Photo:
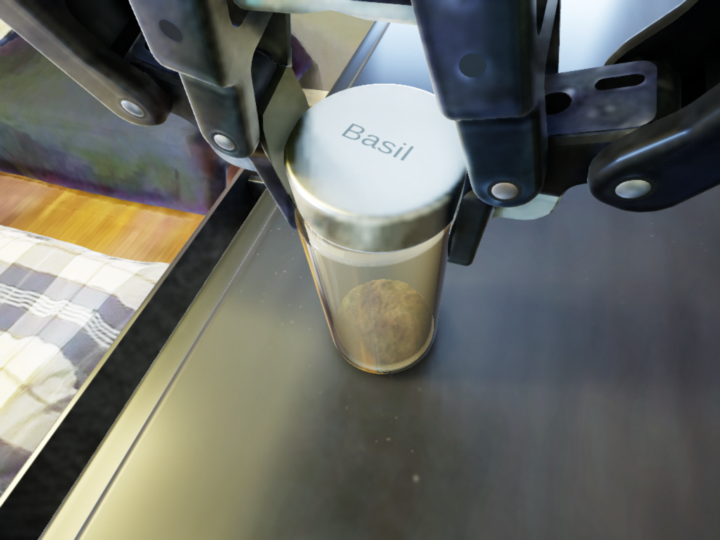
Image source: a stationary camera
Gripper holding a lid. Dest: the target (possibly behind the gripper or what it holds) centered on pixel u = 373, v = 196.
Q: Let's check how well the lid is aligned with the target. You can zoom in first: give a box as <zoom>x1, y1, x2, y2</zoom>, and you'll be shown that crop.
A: <zoom>220, 50, 500, 330</zoom>
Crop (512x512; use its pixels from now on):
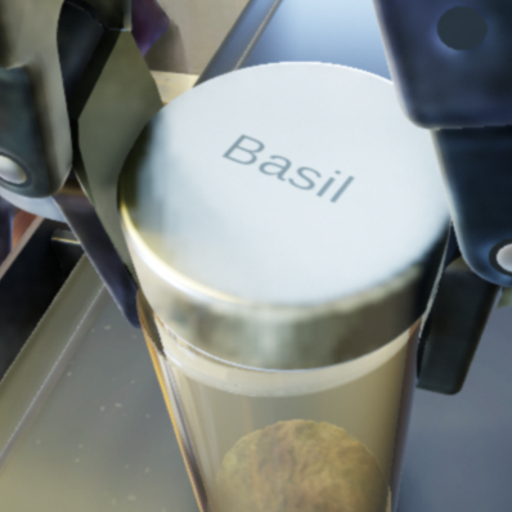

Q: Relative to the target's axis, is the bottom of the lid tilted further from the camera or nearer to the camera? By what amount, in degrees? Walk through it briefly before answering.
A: If it were straight, the lid would be seen about 48° from end-on
It's seen about 42° from end-on
Its rear end leans 48 - 42 = 6° nearer to the camera, so its bottom points further from the camera
Answer: Further, 6 degrees

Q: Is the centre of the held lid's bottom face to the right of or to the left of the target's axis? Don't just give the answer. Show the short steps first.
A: Bottom at (290,243), target at (280,267)
Gap along the axis ≈ 4.3 mm
Pushed straight on, it lands at (292,265)
Its miss has a component of 12.0 px to the right
Scale that way ≈ 6.79 px/mm
Offset = 12.0 / 6.79 = 1.8 mm
Answer: Right

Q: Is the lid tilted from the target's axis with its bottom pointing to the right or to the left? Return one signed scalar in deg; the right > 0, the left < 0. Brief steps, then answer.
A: Bottom at (290,243)
10 mm back along its center line: (288,190)
If it were straight, that would be at (287,185)
The difference has a component of 0.7 px to the right
At about 7.64 px/mm, that's 0.7 / 7.64 = 0.1 mm
Its rear end leans asin(0.1 / 10) = 1° that way, so its bottom points to the left
Answer: -1

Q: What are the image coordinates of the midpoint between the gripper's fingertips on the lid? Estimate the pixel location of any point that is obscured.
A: (301,316)

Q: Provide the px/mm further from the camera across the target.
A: 4.8

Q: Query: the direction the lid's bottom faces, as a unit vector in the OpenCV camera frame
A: [0.07, 0.50, 0.87]
